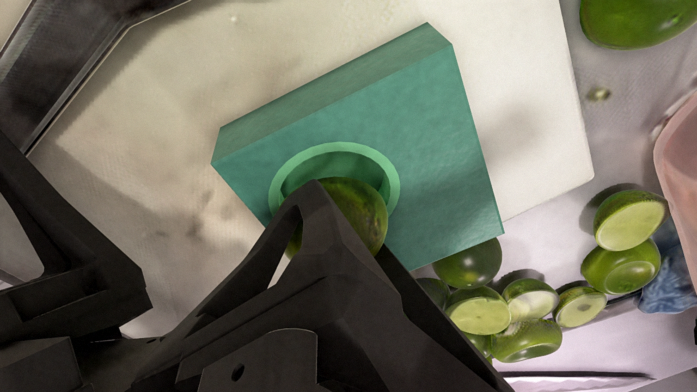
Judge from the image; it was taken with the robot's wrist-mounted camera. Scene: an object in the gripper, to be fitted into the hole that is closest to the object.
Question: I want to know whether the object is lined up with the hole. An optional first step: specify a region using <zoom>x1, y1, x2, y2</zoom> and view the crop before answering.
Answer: <zoom>250, 100, 440, 290</zoom>
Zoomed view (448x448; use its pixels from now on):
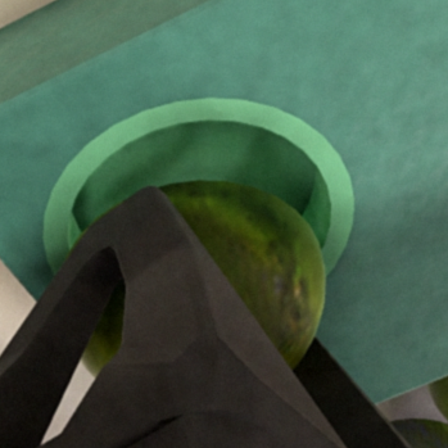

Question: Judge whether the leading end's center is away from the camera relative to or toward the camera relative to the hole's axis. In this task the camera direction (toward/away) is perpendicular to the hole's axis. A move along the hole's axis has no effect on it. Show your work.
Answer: Leading end at (192, 285), hole at (201, 230)
Gap along the axis ≈ 7.4 mm
Pushed straight in, it lands at (188, 258)
Its miss has a component of 25.5 px away from the camera
Scale that way ≈ 4.32 px/mm
Offset = 25.5 / 4.32 = 5.9 mm
So: Away

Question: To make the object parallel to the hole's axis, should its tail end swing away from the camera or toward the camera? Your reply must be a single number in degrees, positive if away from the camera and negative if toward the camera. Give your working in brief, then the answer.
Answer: If it were straight, the object would be seen about 42° from end-on
It's seen about 41° from end-on
Its tail end leans 42 - 41 = 1° toward the camera, so its leading end points away from the camera
So: 1

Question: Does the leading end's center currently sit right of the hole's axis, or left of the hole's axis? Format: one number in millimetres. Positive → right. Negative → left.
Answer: -3.0

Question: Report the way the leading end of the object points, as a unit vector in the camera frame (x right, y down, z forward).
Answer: [-0.13, -0.59, 0.79]

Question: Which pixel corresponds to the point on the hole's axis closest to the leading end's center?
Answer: (205, 257)
